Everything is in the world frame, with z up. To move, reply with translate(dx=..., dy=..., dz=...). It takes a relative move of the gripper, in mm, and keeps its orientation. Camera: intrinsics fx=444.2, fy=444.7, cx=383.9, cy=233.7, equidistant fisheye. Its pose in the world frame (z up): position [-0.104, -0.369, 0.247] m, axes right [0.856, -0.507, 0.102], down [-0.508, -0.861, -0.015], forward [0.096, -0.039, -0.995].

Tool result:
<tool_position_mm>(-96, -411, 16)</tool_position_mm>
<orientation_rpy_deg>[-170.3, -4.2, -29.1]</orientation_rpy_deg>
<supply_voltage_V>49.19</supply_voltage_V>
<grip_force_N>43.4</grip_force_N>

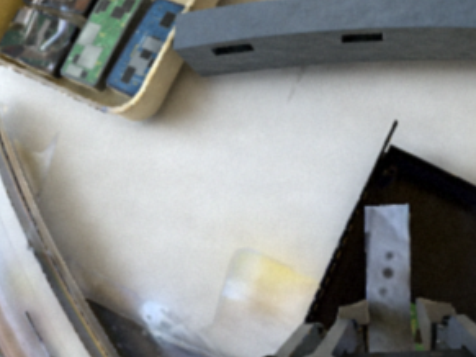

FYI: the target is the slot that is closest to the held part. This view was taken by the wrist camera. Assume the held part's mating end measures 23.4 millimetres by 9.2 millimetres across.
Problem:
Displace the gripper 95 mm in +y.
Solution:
translate(dx=0, dy=95, dz=0)
